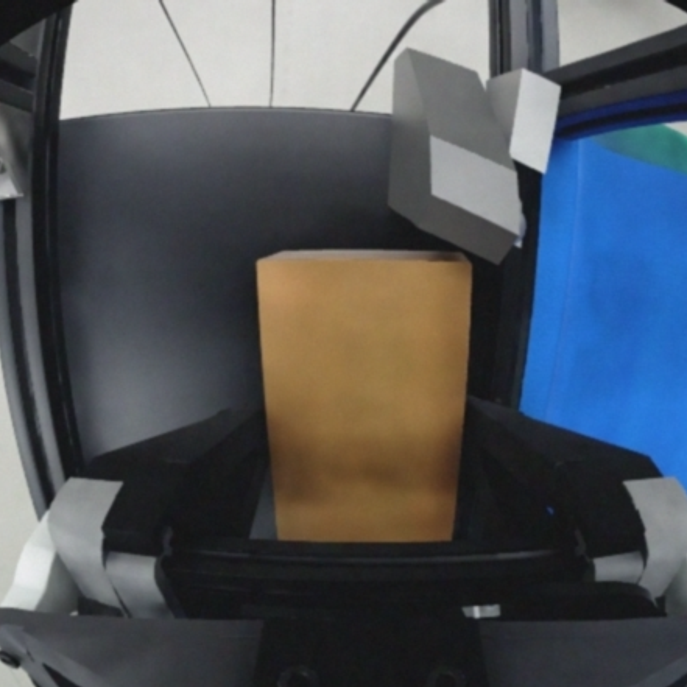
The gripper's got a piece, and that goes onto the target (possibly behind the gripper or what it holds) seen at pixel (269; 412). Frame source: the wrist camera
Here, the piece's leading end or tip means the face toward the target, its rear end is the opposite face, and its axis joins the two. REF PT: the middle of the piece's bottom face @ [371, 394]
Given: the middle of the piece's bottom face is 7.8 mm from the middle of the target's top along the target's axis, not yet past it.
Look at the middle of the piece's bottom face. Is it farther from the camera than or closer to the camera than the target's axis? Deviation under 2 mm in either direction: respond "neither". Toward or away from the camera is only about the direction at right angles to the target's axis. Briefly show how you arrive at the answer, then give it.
Leading end at [371, 394], target at [269, 412]
Gap along the axis ≈ 7.8 mm
Pushed straight on, it lands at [367, 387]
Its miss has a component of 8.4 px closer to the camera
Scale that way ≈ 2.45 px/mm
Offset = 8.4 / 2.45 = 3.4 mm
Answer: closer
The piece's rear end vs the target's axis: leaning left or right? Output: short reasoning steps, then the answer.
Leading end at [371, 394]
20 mm back along its center line: [371, 416]
If it were straight, that would be at [381, 415]
The difference has a component of 9.2 px left
At about 3.04 px/mm, that's 9.2 / 3.04 = 3.0 mm
Its rear end leans asin(3.0 / 20) = 9° that way, so its leading end points right
Answer: left
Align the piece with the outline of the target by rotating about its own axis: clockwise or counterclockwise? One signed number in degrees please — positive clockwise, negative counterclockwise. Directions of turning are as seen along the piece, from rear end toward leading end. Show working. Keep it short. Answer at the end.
Across its leading end, its midline runs from [287, 393] to [454, 394]
Matched to the target, that would run from [287, 390] to [453, 398]
So it's rolled about 3° counterclockwise
Answer: 3
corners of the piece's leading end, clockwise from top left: [281, 250], [461, 251], [442, 511], [294, 510]
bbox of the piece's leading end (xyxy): [281, 250, 461, 511]
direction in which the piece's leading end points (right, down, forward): [0.03, -0.32, 0.95]
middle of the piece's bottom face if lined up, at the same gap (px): [268, 420]
